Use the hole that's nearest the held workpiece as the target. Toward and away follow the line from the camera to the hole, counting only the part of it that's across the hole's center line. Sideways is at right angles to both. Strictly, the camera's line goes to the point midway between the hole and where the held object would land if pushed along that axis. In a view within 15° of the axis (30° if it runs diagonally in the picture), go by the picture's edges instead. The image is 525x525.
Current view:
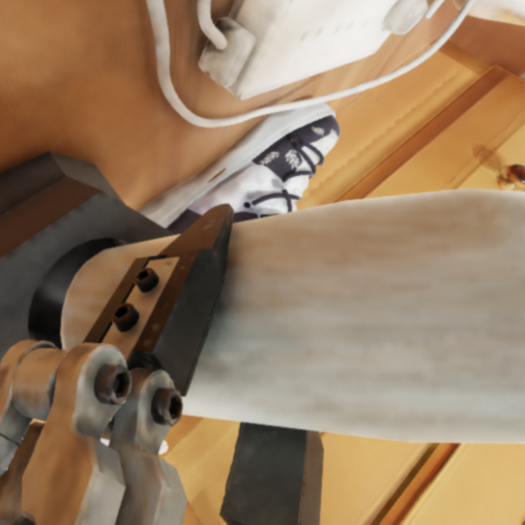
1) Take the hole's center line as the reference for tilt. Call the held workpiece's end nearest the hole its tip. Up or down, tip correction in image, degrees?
Up 30°

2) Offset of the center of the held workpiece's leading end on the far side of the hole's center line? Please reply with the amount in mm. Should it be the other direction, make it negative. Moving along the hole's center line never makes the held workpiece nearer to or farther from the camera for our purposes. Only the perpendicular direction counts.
0.8

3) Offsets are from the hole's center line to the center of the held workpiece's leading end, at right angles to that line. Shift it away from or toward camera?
Toward
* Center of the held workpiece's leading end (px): (114, 320)
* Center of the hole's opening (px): (95, 303)
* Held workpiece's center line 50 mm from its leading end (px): (228, 314)
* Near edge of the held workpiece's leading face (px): (70, 280)
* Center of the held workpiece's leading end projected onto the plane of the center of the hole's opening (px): (97, 303)
